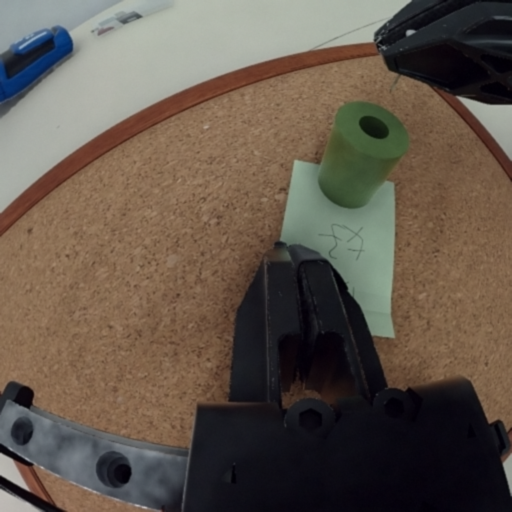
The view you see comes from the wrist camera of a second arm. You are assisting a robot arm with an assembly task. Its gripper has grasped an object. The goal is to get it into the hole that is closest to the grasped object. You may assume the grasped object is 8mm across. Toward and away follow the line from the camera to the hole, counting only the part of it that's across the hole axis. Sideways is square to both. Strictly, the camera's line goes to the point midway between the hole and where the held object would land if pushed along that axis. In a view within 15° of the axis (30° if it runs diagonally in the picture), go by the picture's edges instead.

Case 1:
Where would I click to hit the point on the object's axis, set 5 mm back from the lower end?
x=395, y=82

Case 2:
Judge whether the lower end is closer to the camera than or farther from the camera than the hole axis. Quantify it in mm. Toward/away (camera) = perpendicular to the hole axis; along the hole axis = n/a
Farther, 1 mm

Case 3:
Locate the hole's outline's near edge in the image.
x=369, y=136

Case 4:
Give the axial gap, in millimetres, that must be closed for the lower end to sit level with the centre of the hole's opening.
16 mm

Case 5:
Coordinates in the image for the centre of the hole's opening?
x=374, y=126

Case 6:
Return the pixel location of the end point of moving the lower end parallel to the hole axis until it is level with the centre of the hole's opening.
x=374, y=125

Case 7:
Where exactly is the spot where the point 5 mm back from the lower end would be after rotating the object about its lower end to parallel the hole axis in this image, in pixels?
x=394, y=81

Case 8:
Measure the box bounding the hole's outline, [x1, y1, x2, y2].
[358, 115, 389, 139]

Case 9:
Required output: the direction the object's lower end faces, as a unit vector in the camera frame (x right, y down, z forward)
[0.02, 0.19, 0.98]

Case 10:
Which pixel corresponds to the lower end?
x=389, y=93

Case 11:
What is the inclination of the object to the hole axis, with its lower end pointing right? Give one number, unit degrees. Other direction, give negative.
-3
